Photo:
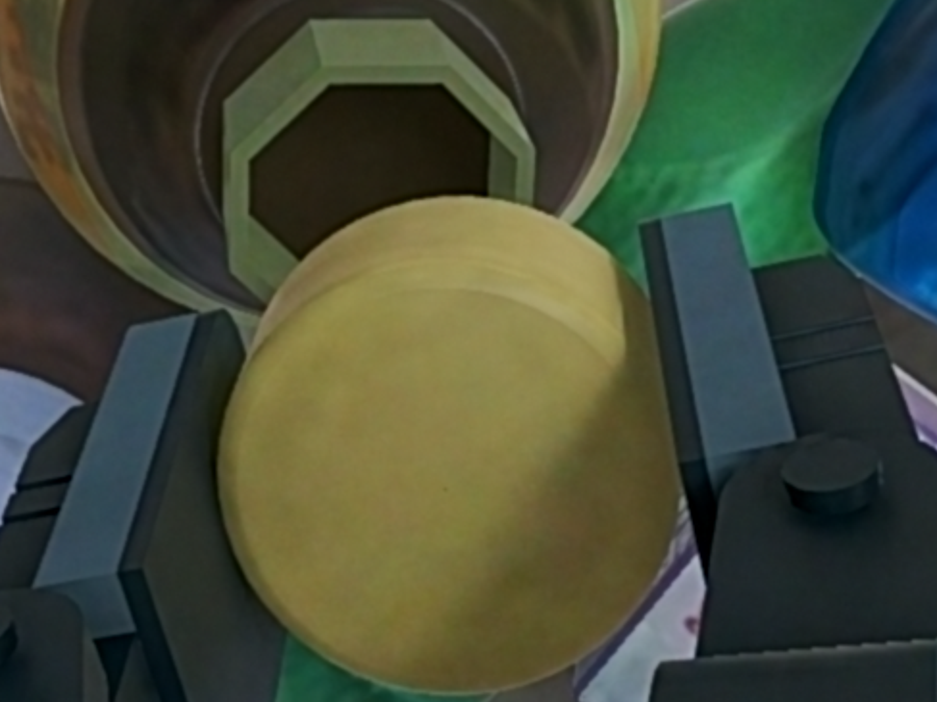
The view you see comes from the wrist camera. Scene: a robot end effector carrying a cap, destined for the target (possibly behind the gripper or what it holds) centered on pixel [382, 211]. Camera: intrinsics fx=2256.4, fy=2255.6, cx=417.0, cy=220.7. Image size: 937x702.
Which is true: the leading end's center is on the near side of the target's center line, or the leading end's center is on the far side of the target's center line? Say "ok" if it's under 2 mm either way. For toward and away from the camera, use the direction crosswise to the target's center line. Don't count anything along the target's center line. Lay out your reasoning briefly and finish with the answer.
Leading end at (463, 401), target at (382, 211)
Gap along the axis ≈ 20.5 mm
Pushed straight on, it lands at (428, 291)
Its miss has a component of 89.9 px to the far side
Scale that way ≈ 11.66 px/mm
Offset = 89.9 / 11.66 = 7.7 mm
Answer: Far side

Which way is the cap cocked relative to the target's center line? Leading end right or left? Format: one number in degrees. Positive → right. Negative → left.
+9

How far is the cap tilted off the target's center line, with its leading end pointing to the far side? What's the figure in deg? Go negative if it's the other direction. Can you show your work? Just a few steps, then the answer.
Leading end at (463, 401)
10 mm back along its center line: (454, 451)
If it were straight, that would be at (483, 465)
The difference has a component of 20.0 px to the near side
At about 13.2 px/mm, that's 20.0 / 13.2 = 1.5 mm
Its rear end leans asin(1.5 / 10) = 9° that way, so its leading end points to the far side
Answer: +9
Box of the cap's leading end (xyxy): [248, 191, 680, 600]
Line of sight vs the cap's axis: 20°
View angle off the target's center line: 21°
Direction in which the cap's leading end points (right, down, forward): [0.08, -0.26, 0.96]
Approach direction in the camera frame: [-0.12, -0.35, 0.93]
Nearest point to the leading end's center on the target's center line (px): (412, 313)
